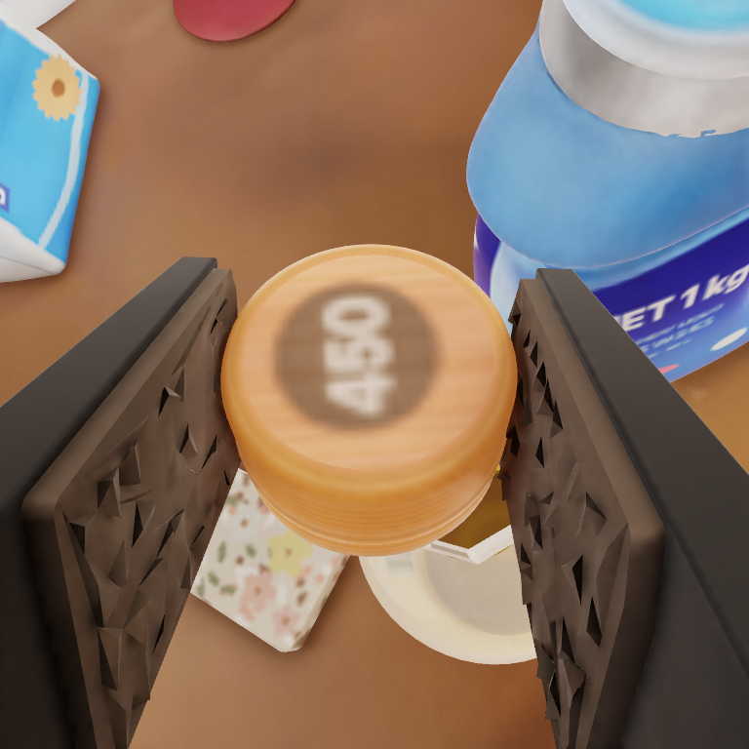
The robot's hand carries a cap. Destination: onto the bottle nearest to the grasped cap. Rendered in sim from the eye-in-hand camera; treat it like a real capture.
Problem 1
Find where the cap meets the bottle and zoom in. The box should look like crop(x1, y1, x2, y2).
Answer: crop(210, 230, 650, 670)
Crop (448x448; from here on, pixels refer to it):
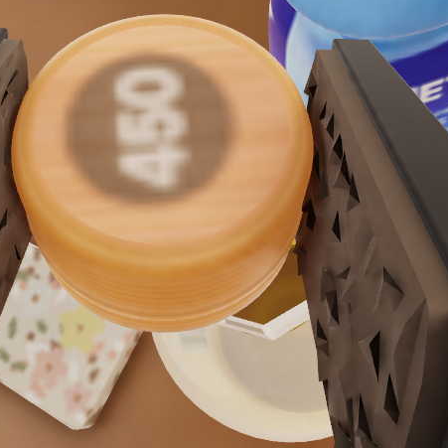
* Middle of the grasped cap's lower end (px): (165, 204)
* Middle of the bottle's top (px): (253, 253)
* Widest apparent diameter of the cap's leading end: 259 px
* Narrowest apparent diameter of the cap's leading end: 236 px
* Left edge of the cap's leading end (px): (37, 200)
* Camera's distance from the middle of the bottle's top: 12.3 cm
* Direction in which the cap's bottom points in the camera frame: [0.02, 0.49, 0.87]
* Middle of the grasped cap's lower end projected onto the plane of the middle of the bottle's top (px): (215, 257)

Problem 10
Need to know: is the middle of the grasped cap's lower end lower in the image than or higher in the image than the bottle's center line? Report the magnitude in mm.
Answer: Lower, 0.3 mm

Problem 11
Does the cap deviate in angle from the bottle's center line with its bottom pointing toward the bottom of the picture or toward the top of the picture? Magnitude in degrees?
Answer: Down, 11°

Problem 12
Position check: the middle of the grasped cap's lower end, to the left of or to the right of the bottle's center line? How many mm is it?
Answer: Left, 6.6 mm

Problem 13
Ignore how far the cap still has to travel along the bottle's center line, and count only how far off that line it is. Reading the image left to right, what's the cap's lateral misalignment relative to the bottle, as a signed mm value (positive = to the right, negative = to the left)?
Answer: -6.6 mm

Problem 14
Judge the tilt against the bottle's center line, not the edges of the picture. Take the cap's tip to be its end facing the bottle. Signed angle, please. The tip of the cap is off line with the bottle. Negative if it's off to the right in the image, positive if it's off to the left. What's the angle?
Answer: 11°

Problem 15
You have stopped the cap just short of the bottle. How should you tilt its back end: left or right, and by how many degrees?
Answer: Left, 11°
